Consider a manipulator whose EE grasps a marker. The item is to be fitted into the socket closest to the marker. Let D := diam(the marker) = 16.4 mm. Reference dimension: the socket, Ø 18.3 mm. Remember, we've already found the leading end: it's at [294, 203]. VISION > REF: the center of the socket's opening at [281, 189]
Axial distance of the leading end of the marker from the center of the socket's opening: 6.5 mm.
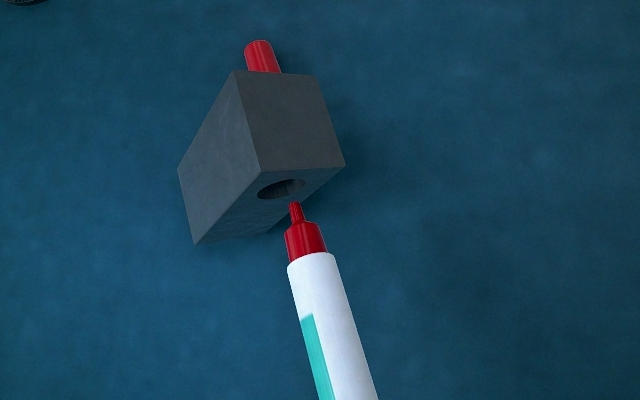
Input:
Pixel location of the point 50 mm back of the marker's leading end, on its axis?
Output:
[332, 342]
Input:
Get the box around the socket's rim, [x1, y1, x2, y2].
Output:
[256, 178, 305, 199]
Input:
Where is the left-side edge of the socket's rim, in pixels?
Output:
[256, 196]
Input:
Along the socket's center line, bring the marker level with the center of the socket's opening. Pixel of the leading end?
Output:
[289, 187]
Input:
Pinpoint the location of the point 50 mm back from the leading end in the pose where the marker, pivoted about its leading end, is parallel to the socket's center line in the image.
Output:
[335, 344]
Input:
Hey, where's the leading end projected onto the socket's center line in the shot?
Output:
[286, 206]
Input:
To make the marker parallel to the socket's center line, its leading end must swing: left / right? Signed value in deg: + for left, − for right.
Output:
1
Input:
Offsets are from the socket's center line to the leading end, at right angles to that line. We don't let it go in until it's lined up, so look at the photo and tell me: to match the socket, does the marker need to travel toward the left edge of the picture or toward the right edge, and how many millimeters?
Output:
Toward the left edge, 2.9 mm
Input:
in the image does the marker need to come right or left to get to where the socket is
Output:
left
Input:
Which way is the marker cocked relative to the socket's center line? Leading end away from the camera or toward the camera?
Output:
away
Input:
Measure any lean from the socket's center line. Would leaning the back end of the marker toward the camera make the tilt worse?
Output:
Yes
